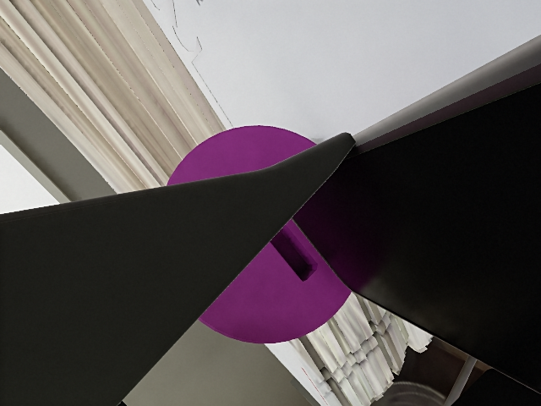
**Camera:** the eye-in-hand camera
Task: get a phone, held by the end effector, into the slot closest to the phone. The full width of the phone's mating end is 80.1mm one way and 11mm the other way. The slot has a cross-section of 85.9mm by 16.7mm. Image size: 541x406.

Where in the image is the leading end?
x=313, y=233

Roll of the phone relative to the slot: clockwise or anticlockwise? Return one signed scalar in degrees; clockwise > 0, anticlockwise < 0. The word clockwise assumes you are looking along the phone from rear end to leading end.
-1

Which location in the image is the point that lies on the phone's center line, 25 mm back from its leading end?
x=330, y=236

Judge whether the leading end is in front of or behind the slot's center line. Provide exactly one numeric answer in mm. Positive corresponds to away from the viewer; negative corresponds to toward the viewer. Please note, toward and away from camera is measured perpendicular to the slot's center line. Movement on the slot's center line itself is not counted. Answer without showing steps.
11

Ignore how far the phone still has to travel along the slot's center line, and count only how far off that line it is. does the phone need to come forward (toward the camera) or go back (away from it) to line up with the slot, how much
forward, 11 mm

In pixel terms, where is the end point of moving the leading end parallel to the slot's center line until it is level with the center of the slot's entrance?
x=292, y=238

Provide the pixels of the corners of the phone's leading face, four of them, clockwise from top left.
x=271, y=195, x=285, y=184, x=353, y=270, x=341, y=282

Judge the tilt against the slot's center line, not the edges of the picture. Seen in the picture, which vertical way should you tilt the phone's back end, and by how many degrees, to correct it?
Up, 7°

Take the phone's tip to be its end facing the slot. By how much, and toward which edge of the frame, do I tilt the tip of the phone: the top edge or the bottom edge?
7° toward the bottom edge

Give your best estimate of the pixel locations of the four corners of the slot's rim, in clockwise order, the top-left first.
x=223, y=184, x=242, y=170, x=319, y=266, x=303, y=283

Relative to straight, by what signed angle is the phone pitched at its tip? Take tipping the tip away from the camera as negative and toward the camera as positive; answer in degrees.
-9°

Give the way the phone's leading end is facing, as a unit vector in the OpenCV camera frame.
[-0.20, 0.03, 0.98]

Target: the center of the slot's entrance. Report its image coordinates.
x=272, y=226

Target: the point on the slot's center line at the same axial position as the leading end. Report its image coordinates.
x=290, y=219
